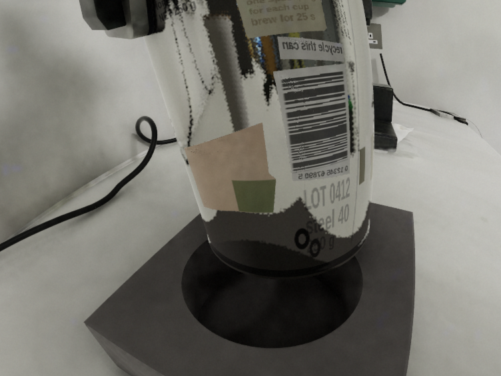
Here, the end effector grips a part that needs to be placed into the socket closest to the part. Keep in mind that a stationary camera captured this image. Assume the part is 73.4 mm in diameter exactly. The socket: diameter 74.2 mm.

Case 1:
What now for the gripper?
Tilt the part's top 5.1° to the right and 3.0° further from the camera, pivoting on its leading end. Move the part 6.6 mm to the left and 23.5 mm nearer to the camera. Then push it straight in.
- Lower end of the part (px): [287, 218]
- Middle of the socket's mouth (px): [272, 268]
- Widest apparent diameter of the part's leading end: 161 px
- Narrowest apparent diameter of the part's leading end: 98 px
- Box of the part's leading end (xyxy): [208, 180, 369, 279]
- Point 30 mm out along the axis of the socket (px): [270, 203]
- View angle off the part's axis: 55.0°
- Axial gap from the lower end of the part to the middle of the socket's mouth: 8.9 mm
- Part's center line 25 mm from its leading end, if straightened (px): [286, 166]
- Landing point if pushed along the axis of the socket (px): [287, 235]
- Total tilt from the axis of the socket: 6.0°
